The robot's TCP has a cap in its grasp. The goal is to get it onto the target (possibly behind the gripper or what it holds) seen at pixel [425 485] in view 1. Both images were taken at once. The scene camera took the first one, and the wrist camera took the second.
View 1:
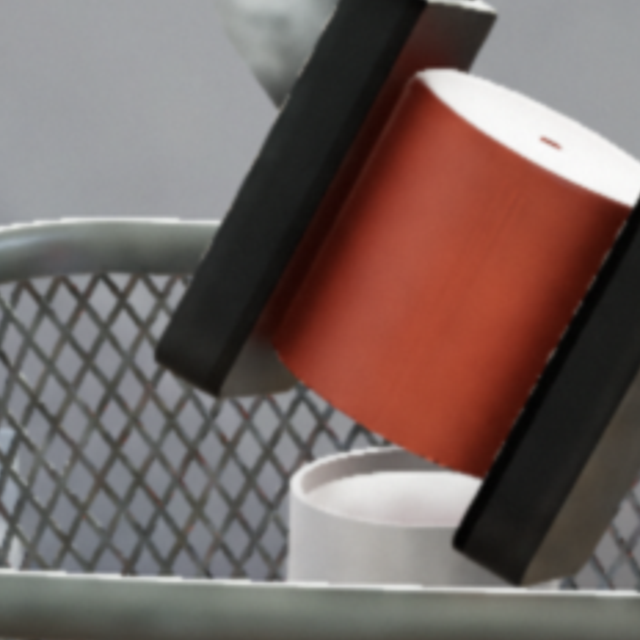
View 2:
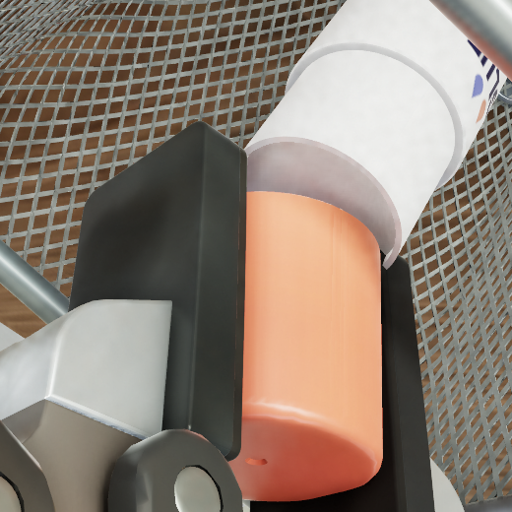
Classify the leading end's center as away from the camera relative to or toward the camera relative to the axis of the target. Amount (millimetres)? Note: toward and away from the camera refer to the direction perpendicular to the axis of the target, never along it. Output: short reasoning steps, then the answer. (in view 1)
View 1: leading end at [410, 407], target at [425, 485]
View 2: leading end at [267, 255], target at [312, 213]
Let g be the gap along the axis, d the offset away from view 1's camera, and s the offset to the right in view 1
s ≈ -1.5 mm
In view 1 it looks 6.5 mm out along the axis: 0.95 g + 0.3 d = 6.5
In view 2 it looks 7.1 mm out along the axis: 0.75 g - 0.66 d + 0.08 s = 7.1
Solving: g = 7.6 mm, d = -2.3 mm
Answer: 2.3 mm toward

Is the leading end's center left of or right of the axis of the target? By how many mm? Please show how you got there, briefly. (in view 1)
Leading end at [410, 407], target at [425, 485]
Gap along the axis ≈ 7.6 mm
Pushed straight on, it lands at [408, 493]
Its miss has a component of 17.3 px left
Scale that way ≈ 11.78 px/mm
Offset = 17.3 / 11.78 = 1.5 mm
Answer: 1.5 mm left

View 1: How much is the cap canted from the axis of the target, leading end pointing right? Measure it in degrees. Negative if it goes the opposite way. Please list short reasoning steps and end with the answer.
Leading end at [410, 407]
20 mm back along its center line: [519, 202]
If it were straight, that would be at [415, 177]
The difference has a component of 105.0 px right
At about 11.99 px/mm, that's 105.0 / 11.99 = 8.8 mm
Its back end leans asin(8.8 / 20) = 26° that way, so its leading end points left
Answer: -26

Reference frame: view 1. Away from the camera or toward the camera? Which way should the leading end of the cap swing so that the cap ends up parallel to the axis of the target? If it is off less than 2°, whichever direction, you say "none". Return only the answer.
none

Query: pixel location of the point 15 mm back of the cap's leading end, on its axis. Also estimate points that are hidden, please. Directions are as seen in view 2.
[261, 368]

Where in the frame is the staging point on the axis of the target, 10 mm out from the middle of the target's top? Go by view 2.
[277, 266]

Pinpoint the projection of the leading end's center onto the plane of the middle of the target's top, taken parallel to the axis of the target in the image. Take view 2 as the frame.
[294, 215]

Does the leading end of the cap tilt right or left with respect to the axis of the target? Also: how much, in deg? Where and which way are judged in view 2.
26° left
